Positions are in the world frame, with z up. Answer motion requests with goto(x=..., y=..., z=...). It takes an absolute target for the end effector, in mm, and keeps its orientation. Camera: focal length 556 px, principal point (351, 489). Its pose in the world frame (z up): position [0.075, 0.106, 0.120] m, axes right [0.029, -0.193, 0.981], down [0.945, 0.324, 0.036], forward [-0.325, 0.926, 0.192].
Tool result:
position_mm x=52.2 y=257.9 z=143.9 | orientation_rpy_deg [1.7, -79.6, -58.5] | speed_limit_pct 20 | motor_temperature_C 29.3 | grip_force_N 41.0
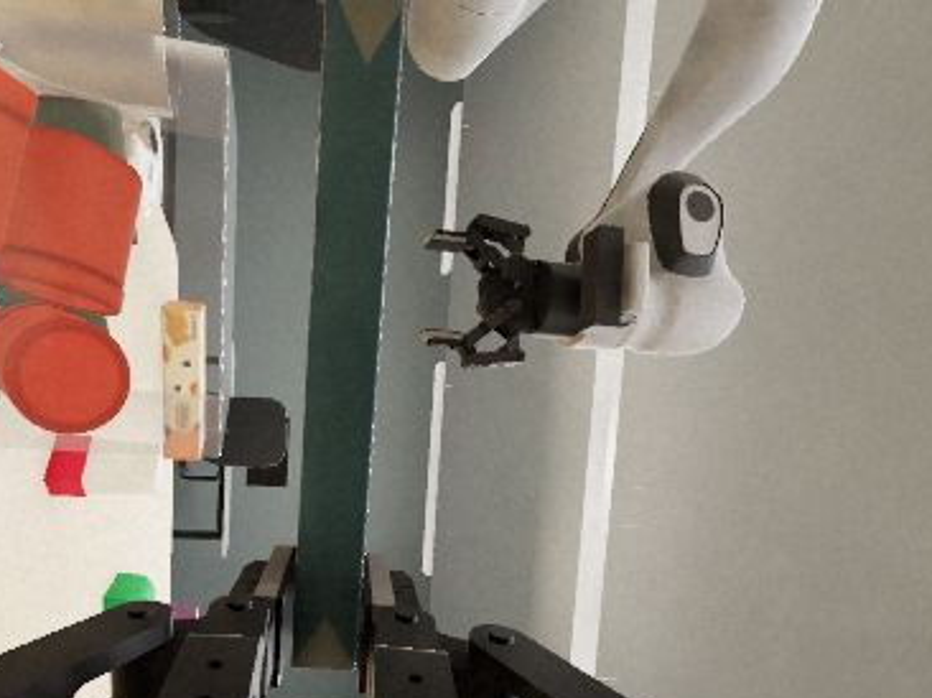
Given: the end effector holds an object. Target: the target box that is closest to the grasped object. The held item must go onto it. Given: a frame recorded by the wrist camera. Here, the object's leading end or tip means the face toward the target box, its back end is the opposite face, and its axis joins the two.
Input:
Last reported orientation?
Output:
[1.7, -79.6, -58.5]
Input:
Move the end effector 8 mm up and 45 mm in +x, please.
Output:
goto(x=97.2, y=257.9, z=151.9)
